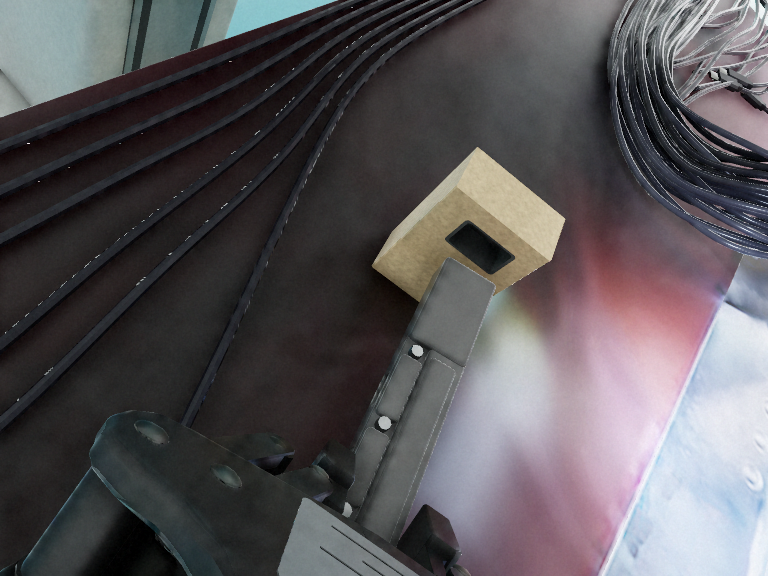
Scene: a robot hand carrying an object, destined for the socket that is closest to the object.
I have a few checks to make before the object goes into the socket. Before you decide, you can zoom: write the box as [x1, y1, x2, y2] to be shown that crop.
[320, 150, 590, 420]
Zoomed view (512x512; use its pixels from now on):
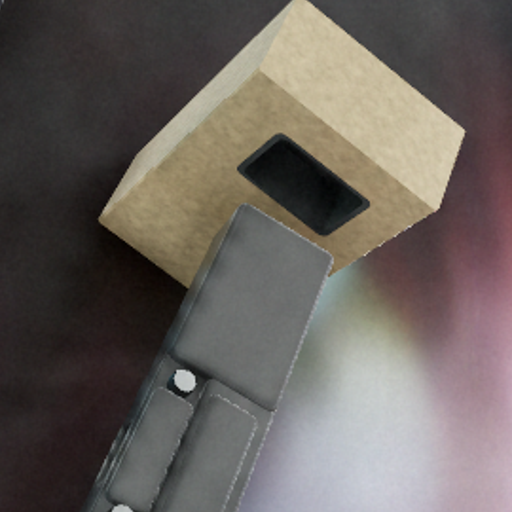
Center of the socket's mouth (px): x=302, y=186
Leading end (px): x=274, y=244
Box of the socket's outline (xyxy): [241, 136, 365, 232]
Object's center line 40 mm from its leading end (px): x=191, y=436
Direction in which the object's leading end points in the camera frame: [0.38, -0.70, 0.60]
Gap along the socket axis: 15 mm
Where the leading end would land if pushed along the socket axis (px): x=302, y=182
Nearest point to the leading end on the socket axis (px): x=274, y=247
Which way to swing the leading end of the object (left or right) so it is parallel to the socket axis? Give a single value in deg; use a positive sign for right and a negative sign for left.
+0.7
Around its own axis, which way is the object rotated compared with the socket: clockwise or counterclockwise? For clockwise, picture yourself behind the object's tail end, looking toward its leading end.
Counterclockwise
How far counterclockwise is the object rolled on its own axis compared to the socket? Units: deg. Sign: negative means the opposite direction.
+8.5
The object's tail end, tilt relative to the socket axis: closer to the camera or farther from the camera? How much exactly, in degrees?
Closer, 1.0°
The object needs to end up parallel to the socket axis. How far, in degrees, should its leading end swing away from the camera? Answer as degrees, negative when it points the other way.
-1.0
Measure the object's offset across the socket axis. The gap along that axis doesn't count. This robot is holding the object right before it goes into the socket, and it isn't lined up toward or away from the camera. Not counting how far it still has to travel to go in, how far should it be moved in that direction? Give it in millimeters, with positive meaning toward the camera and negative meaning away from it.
-1 mm
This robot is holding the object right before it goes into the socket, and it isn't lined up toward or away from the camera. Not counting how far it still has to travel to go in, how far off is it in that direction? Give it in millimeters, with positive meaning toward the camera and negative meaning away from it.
+1 mm
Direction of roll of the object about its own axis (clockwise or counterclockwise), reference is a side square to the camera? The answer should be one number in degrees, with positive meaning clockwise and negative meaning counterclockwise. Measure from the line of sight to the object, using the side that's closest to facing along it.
+12.8
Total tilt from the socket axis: 1.3°
